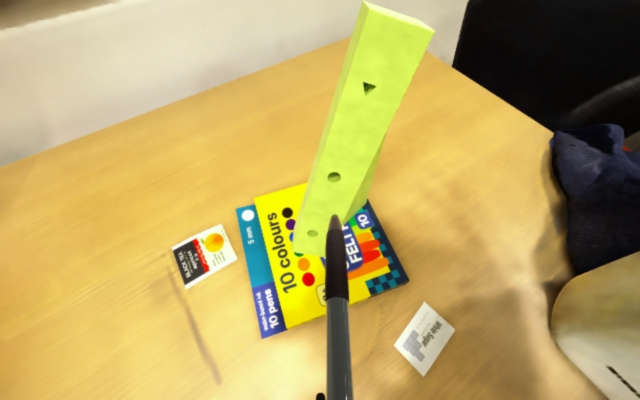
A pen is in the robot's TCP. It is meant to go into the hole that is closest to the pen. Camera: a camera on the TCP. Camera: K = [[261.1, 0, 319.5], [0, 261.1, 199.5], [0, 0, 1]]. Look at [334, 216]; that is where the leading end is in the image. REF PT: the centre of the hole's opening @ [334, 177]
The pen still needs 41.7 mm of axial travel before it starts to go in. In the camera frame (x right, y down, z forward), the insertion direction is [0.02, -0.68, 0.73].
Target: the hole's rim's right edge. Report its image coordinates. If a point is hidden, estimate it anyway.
[340, 177]
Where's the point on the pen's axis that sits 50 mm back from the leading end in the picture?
[336, 295]
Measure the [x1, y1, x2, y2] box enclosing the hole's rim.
[327, 172, 340, 182]
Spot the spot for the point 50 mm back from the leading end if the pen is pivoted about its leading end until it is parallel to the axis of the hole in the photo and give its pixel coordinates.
[337, 295]
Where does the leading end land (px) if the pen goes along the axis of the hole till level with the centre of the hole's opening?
[333, 174]
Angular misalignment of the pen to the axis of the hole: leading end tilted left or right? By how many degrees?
Right, 0.3°
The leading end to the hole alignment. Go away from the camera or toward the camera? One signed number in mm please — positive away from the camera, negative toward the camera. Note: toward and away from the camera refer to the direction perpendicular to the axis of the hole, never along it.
2.9
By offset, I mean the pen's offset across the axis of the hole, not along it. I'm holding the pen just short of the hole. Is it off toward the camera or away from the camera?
It's off toward the camera.
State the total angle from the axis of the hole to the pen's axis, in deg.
0.3°
